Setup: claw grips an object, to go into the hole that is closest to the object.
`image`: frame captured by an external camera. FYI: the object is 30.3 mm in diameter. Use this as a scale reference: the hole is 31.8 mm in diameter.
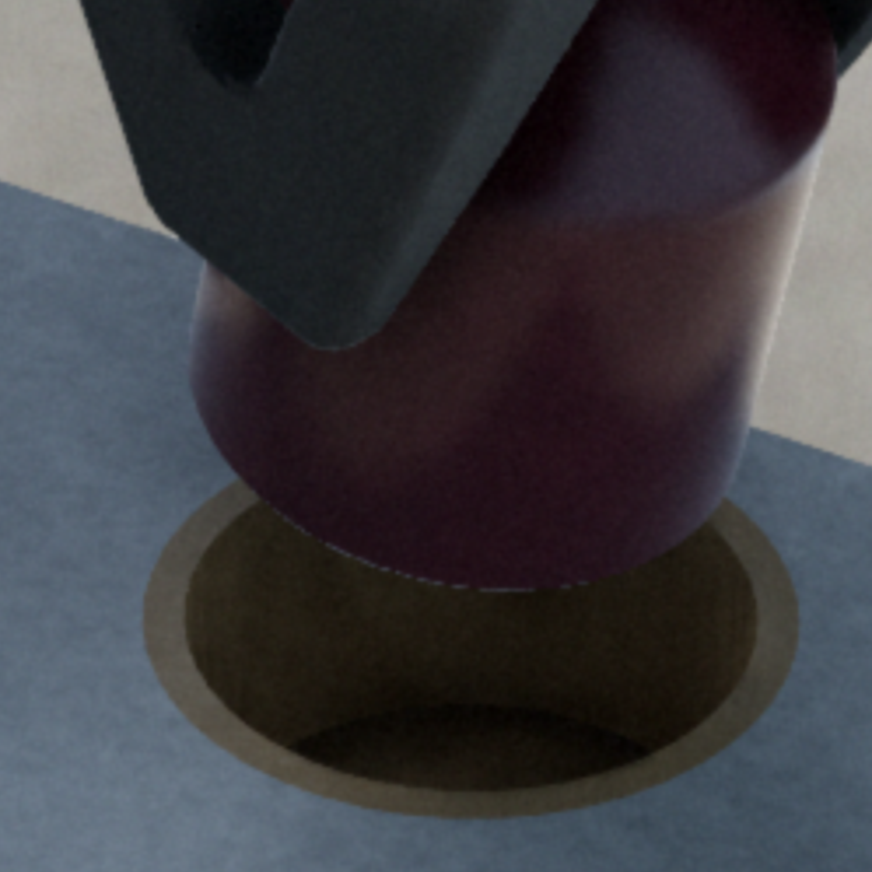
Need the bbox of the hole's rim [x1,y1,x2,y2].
[185, 445, 758, 791]
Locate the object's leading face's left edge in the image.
[186, 352]
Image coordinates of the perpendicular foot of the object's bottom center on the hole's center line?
[473, 393]
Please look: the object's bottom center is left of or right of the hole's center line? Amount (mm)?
0 mm
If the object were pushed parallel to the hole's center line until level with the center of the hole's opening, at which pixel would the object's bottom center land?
[465, 605]
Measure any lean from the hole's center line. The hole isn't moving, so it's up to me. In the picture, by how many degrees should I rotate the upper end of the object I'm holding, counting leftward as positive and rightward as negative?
9°
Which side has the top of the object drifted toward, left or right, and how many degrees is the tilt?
Right, 9°
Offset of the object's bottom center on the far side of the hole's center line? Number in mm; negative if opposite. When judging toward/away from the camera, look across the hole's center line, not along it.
0
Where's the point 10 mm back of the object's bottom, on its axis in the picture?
[498, 252]
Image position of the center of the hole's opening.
[471, 610]
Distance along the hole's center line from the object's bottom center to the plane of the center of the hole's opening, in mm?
15 mm
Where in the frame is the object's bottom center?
[467, 388]
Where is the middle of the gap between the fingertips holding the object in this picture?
[485, 170]
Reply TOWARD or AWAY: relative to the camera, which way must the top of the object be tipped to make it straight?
AWAY
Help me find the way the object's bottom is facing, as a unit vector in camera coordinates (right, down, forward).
[-0.18, 0.66, 0.73]
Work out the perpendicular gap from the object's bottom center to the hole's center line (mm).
1 mm
